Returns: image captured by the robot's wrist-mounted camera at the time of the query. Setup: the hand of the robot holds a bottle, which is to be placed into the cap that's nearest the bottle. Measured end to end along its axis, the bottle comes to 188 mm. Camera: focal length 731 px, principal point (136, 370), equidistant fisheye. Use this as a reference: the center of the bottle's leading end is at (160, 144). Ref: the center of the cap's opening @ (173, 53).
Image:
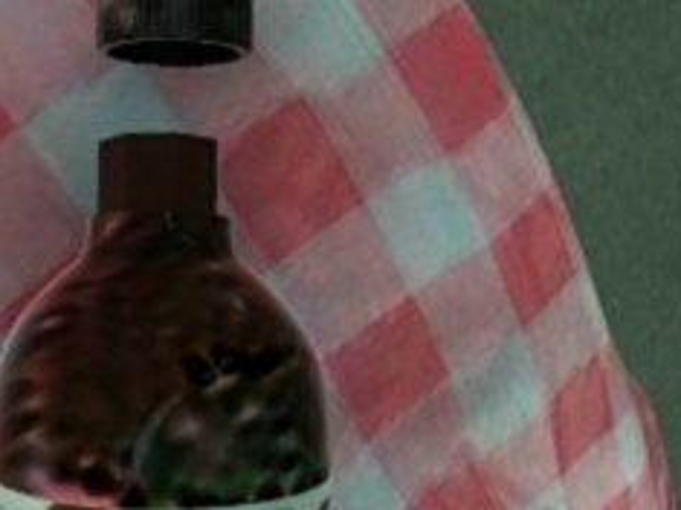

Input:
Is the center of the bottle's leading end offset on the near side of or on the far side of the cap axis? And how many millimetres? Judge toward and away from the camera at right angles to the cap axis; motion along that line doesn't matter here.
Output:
Unclear from this view: probably between 5.0 mm to the near side and 7.0 mm to the far side. A closer look or another angle would help.
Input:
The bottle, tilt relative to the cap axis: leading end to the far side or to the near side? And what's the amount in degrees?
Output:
Far side, 8 degrees
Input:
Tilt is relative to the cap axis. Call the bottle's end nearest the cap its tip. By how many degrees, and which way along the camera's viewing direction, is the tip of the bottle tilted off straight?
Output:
8° away from the camera
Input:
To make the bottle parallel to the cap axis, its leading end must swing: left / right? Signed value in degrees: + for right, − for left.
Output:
1
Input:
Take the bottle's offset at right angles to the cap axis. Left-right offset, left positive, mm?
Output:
2.2 mm
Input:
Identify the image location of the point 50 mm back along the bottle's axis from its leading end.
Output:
(158, 410)
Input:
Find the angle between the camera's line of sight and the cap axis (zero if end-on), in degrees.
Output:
79 degrees
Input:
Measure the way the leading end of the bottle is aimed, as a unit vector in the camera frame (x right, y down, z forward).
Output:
[0.01, -0.99, -0.10]
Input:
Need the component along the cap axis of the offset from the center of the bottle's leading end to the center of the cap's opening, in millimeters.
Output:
16.5 mm
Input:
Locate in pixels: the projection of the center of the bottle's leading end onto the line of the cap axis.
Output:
(172, 142)
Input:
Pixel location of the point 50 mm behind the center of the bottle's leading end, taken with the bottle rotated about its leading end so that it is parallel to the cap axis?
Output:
(154, 402)
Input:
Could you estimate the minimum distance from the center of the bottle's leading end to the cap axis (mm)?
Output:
5.0 mm
